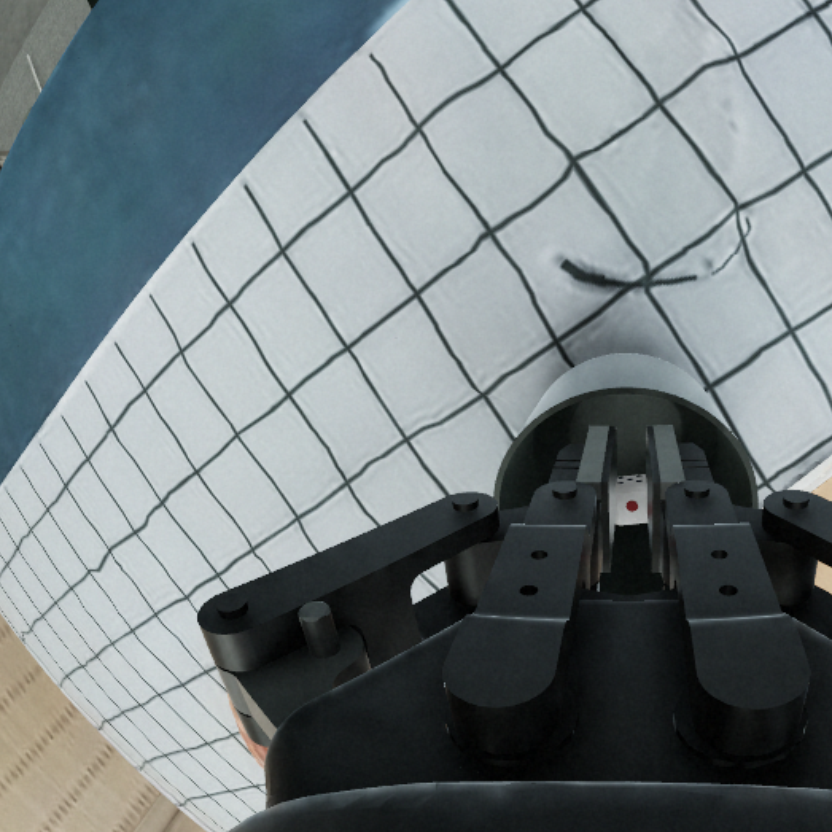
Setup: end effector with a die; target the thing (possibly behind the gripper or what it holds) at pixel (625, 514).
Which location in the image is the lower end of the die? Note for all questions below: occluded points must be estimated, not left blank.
(632, 493)
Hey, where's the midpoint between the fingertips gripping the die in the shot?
(631, 471)
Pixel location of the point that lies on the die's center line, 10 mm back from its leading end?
(632, 504)
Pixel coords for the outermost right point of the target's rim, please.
(752, 510)
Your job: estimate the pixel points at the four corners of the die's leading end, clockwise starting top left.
(610, 476), (650, 471), (654, 509), (614, 513)
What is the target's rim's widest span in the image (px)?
252 px
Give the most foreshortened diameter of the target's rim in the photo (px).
220 px
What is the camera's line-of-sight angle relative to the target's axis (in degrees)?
29 deg
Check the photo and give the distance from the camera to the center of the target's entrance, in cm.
17.4 cm
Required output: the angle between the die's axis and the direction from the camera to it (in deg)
18 deg
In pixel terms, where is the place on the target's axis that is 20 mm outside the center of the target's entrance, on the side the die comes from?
(625, 552)
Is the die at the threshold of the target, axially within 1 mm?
Yes
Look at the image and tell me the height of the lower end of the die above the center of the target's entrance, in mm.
0.7 mm
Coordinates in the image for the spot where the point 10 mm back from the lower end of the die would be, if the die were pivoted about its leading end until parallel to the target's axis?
(632, 510)
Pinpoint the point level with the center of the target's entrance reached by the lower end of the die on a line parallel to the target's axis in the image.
(632, 491)
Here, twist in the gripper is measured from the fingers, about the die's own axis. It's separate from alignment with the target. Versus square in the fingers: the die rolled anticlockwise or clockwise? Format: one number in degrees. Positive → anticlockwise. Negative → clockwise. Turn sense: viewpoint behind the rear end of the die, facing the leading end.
+6
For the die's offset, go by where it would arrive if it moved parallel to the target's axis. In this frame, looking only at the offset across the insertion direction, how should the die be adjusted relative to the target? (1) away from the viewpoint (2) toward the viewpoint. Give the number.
1
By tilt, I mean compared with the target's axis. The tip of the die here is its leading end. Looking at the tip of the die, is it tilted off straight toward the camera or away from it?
Away
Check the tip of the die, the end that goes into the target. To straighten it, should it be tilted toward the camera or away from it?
Toward the camera
